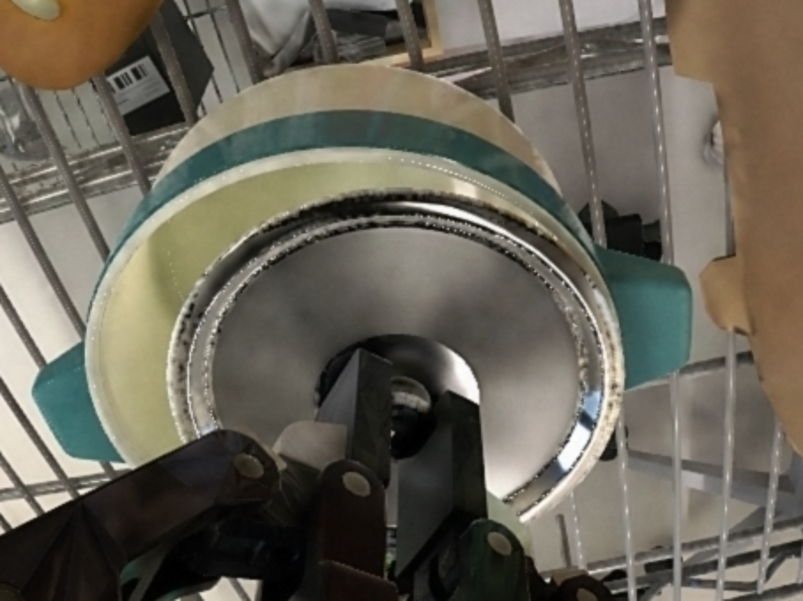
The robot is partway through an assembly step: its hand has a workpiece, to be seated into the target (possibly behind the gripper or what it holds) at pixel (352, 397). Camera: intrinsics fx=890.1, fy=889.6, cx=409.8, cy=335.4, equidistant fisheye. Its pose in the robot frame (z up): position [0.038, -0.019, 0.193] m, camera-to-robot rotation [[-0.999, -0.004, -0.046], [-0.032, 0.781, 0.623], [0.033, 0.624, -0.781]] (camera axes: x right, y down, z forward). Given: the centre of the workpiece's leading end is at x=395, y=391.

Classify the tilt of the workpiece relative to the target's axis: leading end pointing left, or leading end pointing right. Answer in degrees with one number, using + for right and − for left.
+0.9
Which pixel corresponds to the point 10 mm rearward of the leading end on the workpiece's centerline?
x=396, y=420
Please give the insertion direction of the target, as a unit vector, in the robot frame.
[0.00, 0.00, -1.00]
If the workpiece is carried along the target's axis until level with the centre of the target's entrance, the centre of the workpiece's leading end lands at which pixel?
x=395, y=370
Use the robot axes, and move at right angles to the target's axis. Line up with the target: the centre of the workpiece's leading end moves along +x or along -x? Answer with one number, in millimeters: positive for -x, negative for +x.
-9.6
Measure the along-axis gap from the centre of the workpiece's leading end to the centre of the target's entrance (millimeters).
7.1 mm
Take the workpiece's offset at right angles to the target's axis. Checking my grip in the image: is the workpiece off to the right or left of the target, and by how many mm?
Right, 9.7 mm
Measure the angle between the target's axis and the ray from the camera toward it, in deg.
42.6 degrees
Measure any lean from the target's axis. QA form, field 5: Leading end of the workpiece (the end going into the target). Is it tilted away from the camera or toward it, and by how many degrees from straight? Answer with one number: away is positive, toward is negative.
5.4°
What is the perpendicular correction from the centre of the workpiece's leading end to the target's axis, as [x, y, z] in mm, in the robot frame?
[9.6, 8.2, 0.0]
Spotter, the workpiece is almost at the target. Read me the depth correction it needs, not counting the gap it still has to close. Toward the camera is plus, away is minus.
-8.1 mm
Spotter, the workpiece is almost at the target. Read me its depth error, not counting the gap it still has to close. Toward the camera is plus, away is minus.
+8.1 mm
